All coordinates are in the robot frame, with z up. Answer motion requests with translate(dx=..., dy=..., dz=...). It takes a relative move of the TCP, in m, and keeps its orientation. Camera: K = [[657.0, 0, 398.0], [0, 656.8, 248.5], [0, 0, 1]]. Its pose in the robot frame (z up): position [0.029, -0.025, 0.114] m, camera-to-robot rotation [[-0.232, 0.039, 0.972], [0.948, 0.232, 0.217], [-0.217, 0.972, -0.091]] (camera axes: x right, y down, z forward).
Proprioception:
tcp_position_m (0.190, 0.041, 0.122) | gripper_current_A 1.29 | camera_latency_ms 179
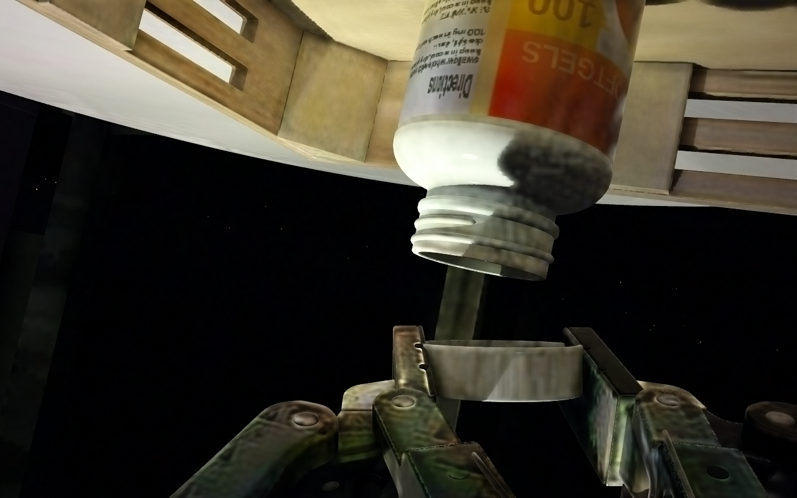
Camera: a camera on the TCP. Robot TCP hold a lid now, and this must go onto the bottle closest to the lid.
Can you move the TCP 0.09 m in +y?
translate(dx=0.000, dy=0.090, dz=0.000)
